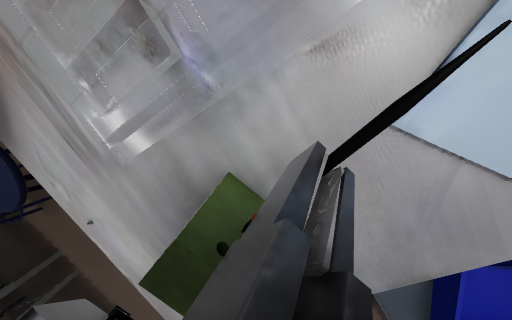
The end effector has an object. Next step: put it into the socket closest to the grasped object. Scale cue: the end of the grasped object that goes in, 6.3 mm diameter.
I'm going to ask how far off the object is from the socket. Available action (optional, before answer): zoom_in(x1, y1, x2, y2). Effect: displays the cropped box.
zoom_in(180, 200, 280, 300)
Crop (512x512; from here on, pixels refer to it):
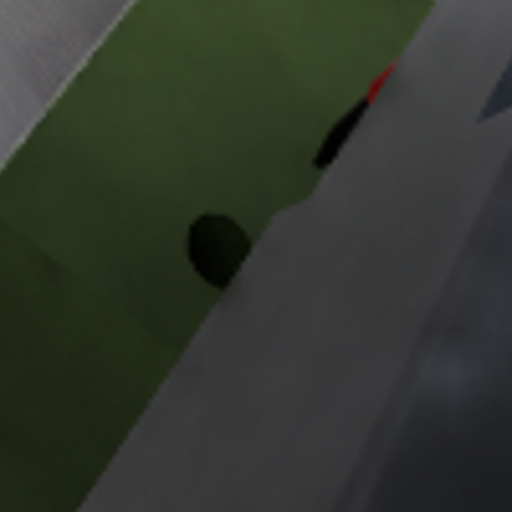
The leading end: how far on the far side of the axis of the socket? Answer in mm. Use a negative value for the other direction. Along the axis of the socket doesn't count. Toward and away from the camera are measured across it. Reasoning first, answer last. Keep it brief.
Leading end at [318, 162], socket at [221, 250]
Gap along the axis ≈ 13.1 mm
Pushed straight in, it lands at [248, 229]
Its miss has a component of 34.2 px further from the camera
Scale that way ≈ 7.33 px/mm
Offset = 34.2 / 7.33 = 4.7 mm
So: 4.7
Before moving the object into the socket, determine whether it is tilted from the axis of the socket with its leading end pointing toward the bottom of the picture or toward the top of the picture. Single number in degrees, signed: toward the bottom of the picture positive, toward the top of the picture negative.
-4
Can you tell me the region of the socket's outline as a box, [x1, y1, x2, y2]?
[186, 213, 254, 289]
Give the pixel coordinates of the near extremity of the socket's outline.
[197, 272]
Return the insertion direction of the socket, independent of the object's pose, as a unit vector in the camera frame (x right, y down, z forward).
[-0.61, 0.69, 0.39]
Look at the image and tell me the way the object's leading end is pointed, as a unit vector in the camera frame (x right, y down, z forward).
[-0.60, 0.63, 0.50]
